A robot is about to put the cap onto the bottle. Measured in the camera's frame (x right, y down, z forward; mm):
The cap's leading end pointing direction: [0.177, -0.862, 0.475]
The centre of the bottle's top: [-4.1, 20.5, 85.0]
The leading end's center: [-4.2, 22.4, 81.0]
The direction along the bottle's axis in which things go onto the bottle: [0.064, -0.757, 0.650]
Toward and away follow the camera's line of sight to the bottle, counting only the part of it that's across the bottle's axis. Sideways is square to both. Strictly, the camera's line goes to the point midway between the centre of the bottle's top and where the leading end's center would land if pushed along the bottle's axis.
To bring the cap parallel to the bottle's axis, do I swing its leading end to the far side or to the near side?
Far side

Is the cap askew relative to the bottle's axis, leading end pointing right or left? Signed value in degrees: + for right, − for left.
6

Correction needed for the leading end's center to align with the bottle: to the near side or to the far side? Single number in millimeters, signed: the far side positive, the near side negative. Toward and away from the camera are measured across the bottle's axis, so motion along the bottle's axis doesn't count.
1.8
